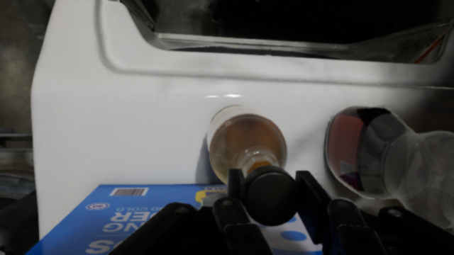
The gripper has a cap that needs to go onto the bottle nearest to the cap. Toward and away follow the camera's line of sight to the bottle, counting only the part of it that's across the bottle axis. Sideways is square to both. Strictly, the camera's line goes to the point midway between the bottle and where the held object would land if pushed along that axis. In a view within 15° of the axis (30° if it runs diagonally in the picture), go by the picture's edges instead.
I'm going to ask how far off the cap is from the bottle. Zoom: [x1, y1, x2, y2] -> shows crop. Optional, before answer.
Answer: [210, 130, 330, 250]
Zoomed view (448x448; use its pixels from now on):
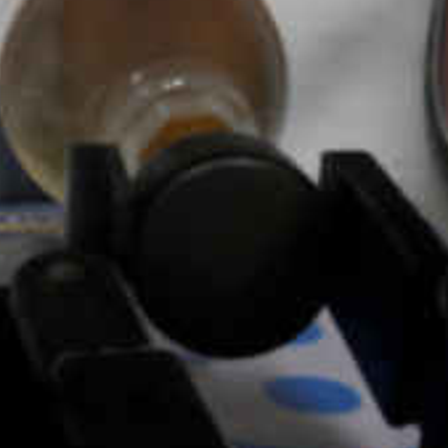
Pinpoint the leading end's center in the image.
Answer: [217, 230]
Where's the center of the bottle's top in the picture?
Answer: [197, 173]
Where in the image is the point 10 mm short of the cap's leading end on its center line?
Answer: [230, 251]
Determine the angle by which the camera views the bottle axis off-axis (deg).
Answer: 21 degrees
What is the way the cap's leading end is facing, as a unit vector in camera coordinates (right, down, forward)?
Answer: [-0.04, -0.07, 1.00]
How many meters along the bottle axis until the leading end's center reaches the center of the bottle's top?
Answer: 0.0321 m
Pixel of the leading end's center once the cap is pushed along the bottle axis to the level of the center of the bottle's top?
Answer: [181, 164]
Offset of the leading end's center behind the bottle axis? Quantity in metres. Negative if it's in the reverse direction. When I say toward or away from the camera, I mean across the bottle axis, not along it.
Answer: -0.0030
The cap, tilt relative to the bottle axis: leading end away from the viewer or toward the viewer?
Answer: away
